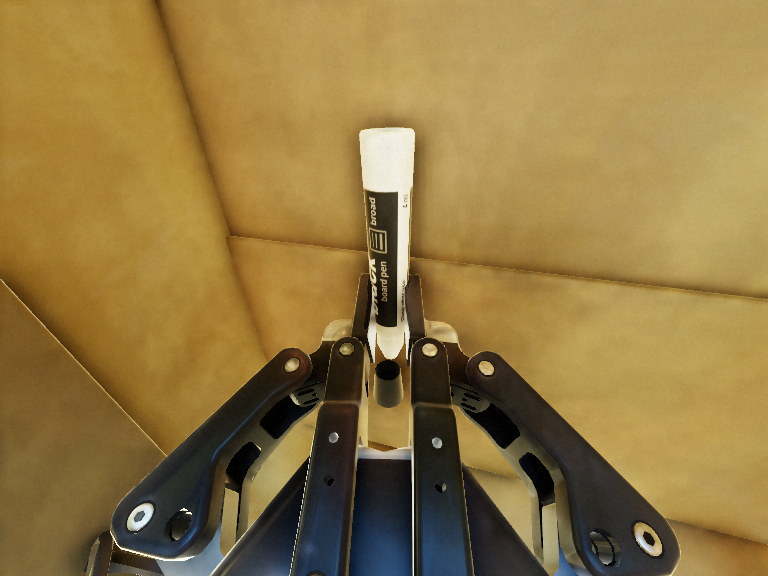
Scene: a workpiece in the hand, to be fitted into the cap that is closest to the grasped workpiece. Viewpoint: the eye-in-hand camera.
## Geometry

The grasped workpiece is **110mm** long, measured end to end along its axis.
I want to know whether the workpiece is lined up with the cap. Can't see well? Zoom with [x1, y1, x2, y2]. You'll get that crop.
[340, 270, 480, 410]
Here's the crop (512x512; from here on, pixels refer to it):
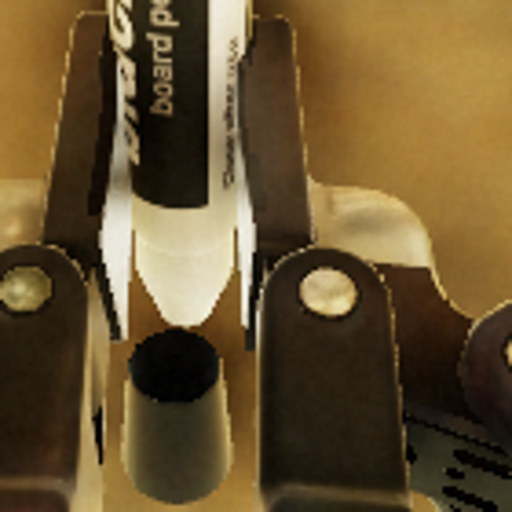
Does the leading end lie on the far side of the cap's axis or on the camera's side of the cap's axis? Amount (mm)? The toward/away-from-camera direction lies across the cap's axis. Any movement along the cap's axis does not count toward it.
1 mm to the far side
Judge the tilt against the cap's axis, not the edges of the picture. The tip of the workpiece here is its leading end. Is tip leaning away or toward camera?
away
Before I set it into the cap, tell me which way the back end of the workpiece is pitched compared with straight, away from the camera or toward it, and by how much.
Toward the camera by 2°
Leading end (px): (185, 305)
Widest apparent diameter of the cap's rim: 91 px
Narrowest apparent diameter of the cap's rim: 73 px
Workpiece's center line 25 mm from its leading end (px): (183, 185)
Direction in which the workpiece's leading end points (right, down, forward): [0.03, 0.82, 0.58]
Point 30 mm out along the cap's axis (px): (169, 228)
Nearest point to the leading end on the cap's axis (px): (172, 311)
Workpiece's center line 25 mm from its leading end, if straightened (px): (183, 182)
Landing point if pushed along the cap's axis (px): (186, 360)
